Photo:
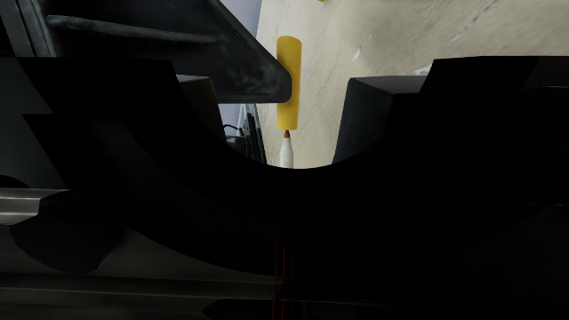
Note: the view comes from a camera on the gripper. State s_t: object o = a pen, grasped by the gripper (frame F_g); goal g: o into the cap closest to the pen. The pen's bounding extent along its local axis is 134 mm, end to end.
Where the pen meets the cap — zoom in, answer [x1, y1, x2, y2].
[240, 110, 340, 210]
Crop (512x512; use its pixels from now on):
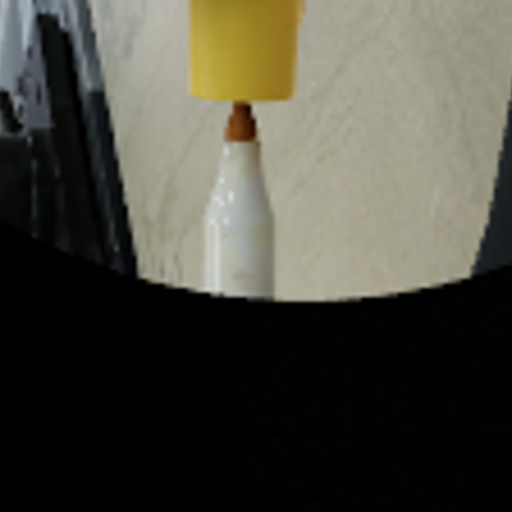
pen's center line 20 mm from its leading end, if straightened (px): x=238, y=275
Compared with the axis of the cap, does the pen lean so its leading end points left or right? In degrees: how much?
left, 1 deg
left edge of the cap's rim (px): x=196, y=94
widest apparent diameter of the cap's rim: 90 px
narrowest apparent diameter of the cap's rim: 13 px
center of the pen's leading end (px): x=242, y=96
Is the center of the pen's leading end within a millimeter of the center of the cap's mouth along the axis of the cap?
yes
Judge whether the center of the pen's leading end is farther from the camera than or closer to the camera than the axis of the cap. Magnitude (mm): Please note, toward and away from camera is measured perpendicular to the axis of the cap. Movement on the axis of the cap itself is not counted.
Can't tell exactly from this view: somewhere between 1 mm farther and 15 mm farther. A closer look or another angle would help.
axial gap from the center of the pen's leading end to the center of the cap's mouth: 1 mm
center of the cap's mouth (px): x=242, y=95
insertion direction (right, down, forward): [0.02, -0.96, -0.29]
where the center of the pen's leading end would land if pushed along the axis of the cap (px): x=242, y=90
